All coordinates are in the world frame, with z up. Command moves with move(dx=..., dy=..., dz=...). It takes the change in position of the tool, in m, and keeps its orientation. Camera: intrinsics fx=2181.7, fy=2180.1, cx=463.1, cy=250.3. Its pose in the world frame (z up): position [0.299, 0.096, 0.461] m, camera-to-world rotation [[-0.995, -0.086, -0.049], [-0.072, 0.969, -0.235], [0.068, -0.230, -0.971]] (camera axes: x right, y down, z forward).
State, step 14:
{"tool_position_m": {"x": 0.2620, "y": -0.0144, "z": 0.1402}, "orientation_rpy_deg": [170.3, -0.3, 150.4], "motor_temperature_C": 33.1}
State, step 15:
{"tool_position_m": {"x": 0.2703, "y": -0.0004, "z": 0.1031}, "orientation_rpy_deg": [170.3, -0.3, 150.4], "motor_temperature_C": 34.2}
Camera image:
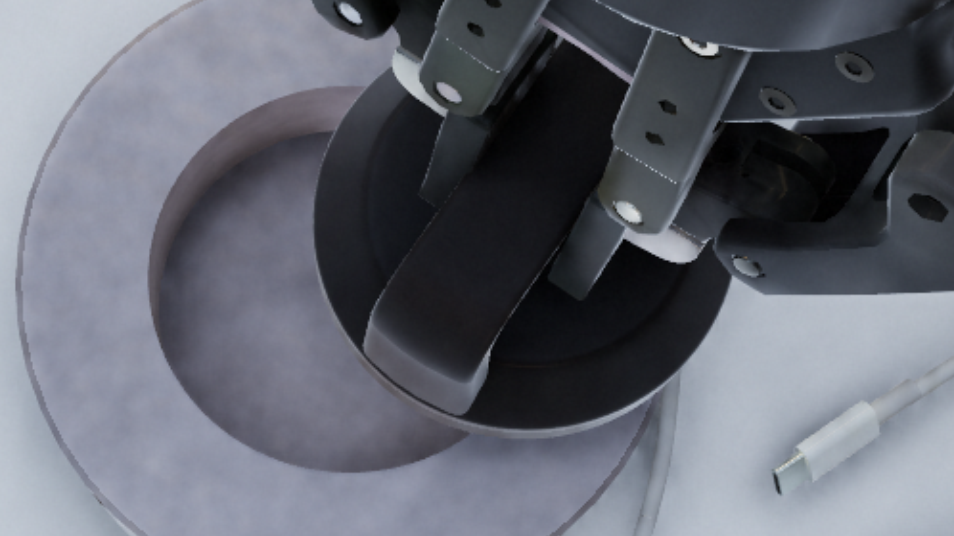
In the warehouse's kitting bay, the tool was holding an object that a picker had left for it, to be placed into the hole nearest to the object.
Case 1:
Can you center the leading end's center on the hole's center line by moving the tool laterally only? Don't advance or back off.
move(dx=0.0310, dy=0.0053, dz=0.0000)
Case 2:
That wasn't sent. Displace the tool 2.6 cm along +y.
move(dx=0.0000, dy=0.0260, dz=0.0000)
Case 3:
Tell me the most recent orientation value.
[170.3, -0.3, 150.4]
